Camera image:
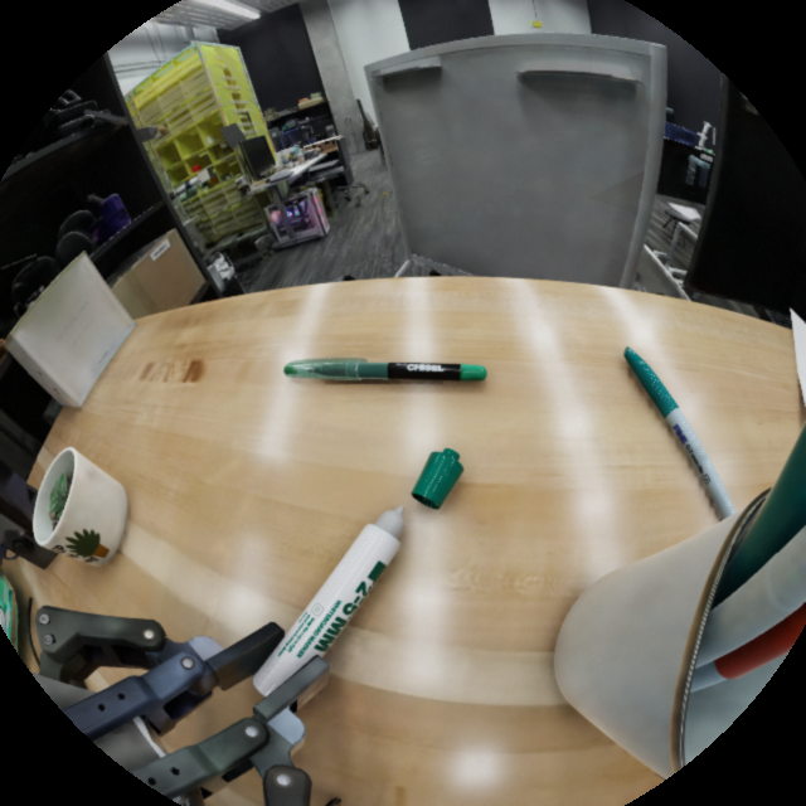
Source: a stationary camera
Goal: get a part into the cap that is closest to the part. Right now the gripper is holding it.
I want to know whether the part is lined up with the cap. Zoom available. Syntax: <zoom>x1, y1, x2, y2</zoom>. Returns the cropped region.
<zoom>350, 420, 520, 590</zoom>
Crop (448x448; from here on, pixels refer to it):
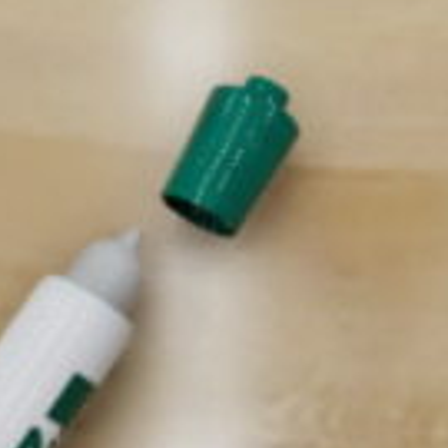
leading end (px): (139, 229)
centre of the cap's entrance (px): (197, 216)
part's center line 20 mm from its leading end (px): (75, 324)
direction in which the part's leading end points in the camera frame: [0.53, -0.70, 0.49]
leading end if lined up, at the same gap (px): (178, 249)
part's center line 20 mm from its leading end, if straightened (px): (78, 327)
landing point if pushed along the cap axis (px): (158, 196)

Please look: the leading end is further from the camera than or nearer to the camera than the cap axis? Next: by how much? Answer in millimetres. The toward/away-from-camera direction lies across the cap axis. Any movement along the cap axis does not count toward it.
Hard to tell from this view: somewhere between 6.0 mm nearer and 5.0 mm further. A closer look or another angle would help.

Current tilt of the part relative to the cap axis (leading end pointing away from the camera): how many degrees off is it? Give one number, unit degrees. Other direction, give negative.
+3.8
